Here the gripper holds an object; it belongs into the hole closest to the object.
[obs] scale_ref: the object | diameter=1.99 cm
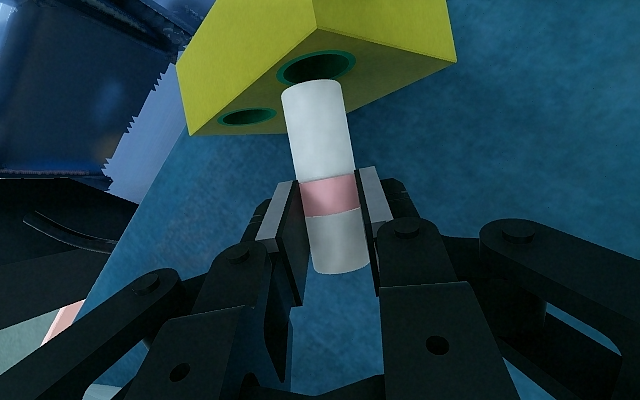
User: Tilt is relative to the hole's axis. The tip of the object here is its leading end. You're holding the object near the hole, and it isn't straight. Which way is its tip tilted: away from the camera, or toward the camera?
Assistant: toward

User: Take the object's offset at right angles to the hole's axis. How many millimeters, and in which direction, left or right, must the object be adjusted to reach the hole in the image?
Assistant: 3 mm, right

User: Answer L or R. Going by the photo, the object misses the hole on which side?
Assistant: L
